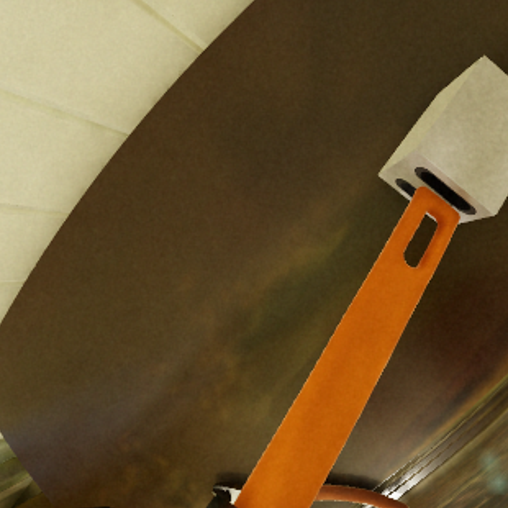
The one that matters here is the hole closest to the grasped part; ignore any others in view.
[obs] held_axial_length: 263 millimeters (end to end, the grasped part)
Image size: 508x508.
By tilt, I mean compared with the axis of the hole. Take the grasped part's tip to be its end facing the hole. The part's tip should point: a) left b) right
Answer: b
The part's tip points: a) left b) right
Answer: a
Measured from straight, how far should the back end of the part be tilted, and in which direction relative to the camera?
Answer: 19°, away from the camera
